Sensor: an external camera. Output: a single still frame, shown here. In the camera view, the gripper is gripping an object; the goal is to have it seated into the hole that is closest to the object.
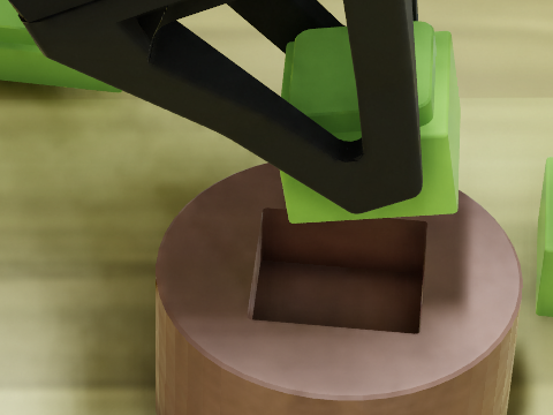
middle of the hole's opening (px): [339, 269]
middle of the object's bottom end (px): [376, 164]
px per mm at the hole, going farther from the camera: 3.3
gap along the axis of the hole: 27.2 mm
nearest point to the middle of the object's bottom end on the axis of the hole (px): [346, 163]
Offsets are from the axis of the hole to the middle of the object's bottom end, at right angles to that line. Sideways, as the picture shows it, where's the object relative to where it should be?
Too far right
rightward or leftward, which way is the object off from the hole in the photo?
rightward
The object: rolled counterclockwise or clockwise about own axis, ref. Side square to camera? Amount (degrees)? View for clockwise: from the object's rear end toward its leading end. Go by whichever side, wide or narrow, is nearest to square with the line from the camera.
clockwise, 8°
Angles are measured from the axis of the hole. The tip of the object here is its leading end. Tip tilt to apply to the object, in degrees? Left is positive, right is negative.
+10°
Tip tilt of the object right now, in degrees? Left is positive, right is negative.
-10°
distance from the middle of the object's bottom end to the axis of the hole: 5.8 mm
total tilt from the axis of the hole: 10°
